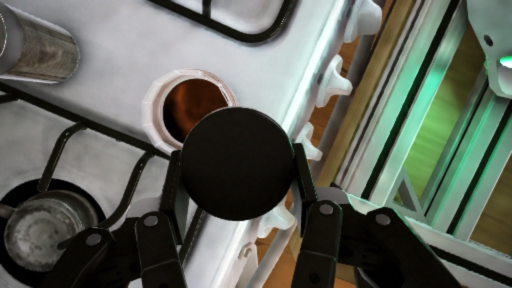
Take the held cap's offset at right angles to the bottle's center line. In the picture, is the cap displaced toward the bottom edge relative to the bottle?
Yes

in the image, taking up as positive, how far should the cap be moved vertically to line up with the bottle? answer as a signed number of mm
+20.3 mm

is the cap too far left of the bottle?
no

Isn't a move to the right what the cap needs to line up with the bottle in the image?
No
